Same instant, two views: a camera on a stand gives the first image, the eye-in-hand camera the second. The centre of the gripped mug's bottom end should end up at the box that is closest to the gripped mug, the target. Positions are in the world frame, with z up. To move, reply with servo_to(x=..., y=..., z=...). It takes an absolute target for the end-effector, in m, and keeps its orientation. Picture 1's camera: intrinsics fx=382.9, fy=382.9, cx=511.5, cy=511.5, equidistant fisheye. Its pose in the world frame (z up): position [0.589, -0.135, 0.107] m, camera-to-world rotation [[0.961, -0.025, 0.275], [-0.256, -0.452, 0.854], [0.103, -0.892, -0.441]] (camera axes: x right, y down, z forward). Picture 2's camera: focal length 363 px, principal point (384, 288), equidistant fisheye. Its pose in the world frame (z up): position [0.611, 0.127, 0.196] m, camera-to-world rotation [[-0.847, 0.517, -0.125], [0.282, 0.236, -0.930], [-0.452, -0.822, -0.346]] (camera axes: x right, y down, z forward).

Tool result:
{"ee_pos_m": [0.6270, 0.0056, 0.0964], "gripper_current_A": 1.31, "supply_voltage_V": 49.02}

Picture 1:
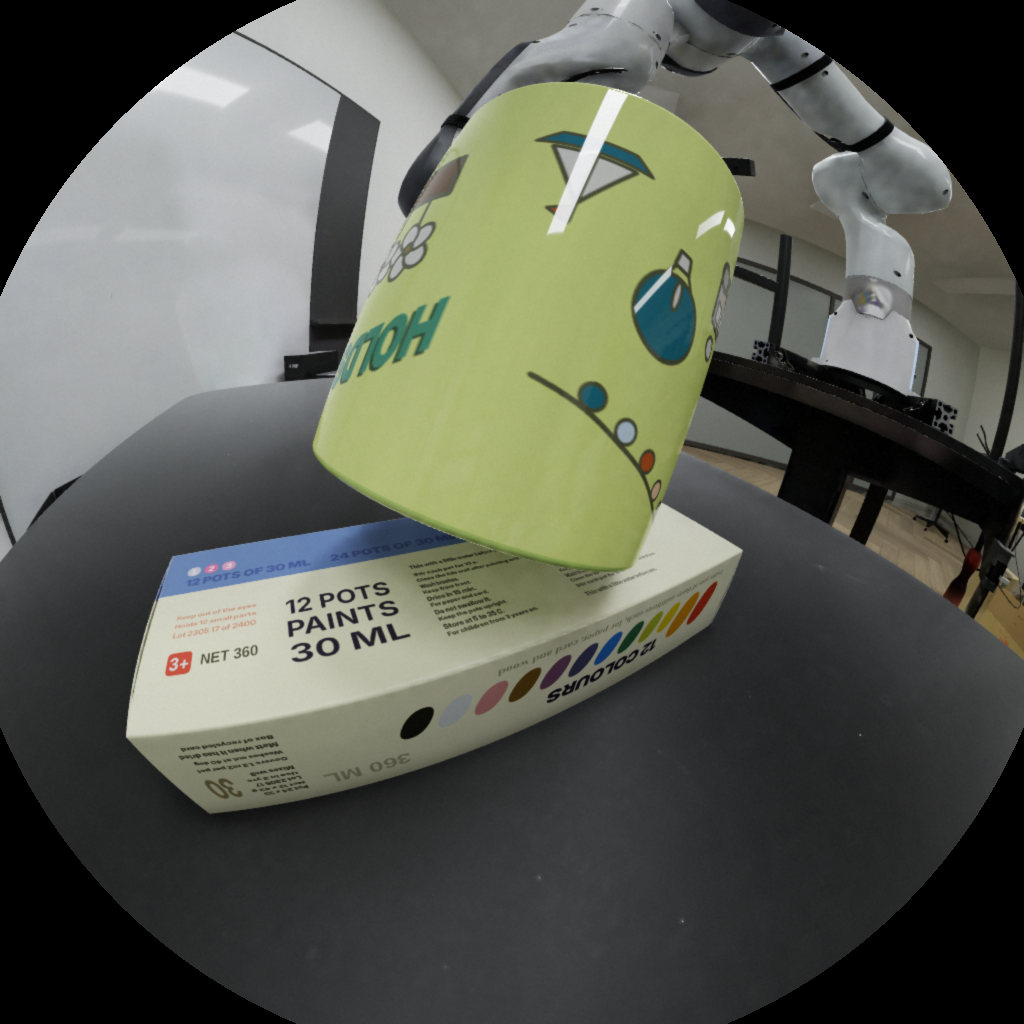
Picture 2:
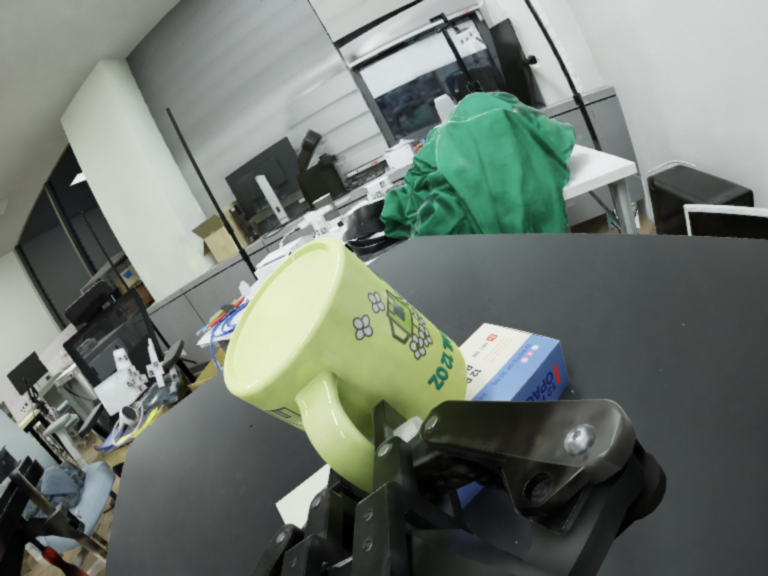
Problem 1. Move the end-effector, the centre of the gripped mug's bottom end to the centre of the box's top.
servo_to(x=0.6307, y=0.0118, z=0.0716)

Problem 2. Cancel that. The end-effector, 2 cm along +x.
servo_to(x=0.6470, y=0.0056, z=0.0964)
